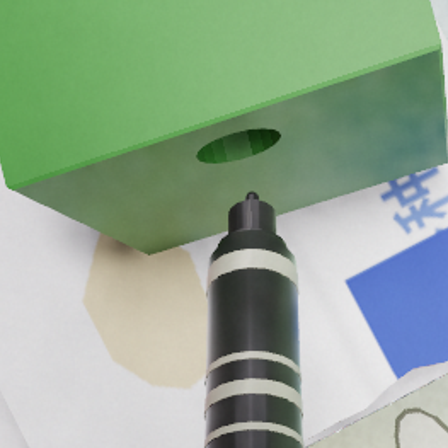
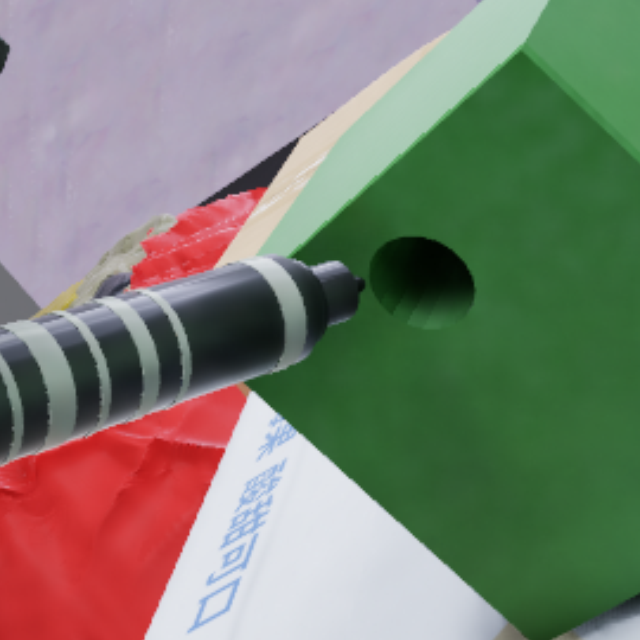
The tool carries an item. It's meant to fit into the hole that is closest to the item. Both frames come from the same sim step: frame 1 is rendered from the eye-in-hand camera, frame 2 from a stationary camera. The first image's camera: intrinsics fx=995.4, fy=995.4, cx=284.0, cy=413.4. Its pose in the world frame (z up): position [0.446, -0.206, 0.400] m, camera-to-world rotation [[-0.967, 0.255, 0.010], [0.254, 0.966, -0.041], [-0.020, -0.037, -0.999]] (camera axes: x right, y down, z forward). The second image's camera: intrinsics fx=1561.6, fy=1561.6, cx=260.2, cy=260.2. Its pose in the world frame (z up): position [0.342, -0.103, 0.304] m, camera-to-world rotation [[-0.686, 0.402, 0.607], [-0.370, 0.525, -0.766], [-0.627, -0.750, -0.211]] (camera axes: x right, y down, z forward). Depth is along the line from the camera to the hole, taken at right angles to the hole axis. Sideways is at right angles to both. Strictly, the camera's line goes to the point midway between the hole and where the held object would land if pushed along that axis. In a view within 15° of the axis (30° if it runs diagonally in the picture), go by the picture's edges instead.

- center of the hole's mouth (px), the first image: (238, 146)
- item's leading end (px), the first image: (252, 193)
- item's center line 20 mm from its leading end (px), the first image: (253, 306)
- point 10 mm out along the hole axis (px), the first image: (255, 209)
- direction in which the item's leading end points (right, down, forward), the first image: [-0.02, -0.88, 0.48]
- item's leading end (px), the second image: (363, 282)
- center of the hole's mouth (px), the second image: (421, 283)
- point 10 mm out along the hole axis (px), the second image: (396, 329)
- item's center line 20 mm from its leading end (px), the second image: (233, 323)
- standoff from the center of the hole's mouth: 9 mm
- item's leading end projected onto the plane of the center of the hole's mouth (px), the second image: (387, 241)
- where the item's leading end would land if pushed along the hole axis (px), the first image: (236, 132)
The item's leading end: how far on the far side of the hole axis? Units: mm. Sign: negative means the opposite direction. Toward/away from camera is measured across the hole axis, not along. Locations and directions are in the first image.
-7
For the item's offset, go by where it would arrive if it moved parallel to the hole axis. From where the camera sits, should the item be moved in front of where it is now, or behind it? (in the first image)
behind
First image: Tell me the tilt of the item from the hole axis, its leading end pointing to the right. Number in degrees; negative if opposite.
11
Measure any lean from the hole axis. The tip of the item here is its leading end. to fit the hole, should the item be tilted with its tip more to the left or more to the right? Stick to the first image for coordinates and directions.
left
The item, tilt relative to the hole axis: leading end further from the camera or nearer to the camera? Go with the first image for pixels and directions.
further
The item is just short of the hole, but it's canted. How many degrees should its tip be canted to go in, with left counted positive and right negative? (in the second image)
+29°
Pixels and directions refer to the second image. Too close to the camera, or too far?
Too close.
